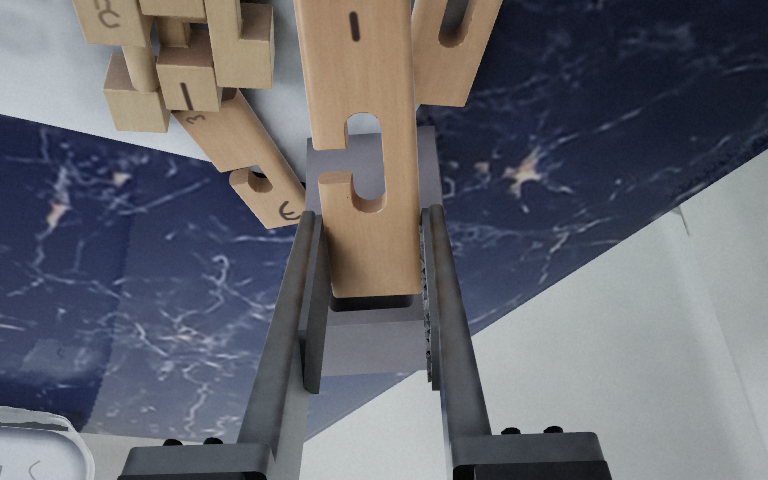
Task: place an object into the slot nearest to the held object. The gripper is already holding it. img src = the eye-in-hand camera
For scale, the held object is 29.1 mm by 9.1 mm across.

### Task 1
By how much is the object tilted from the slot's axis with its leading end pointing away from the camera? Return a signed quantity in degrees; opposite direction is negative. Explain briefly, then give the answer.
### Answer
If it were straight, the object would be seen about 28° from end-on
It's seen about 55° from end-on
Its back end leans 55 - 28 = 27° further from the camera, so its leading end points nearer to the camera
Answer: -27
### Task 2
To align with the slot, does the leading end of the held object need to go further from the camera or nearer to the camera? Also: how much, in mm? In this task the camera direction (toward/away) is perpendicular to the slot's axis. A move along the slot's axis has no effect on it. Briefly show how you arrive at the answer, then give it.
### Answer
Leading end at (378, 288), slot at (371, 294)
Gap along the axis ≈ 32.1 mm
Pushed straight in, it lands at (384, 329)
Its miss has a component of 36.0 px nearer to the camera
Scale that way ≈ 2.45 px/mm
Offset = 36.0 / 2.45 = 14.7 mm
Answer: 14.7 mm further
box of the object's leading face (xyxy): [332, 278, 424, 299]
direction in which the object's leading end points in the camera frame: [0.07, 0.86, 0.51]
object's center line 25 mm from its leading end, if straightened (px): (372, 248)
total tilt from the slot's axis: 28 deg
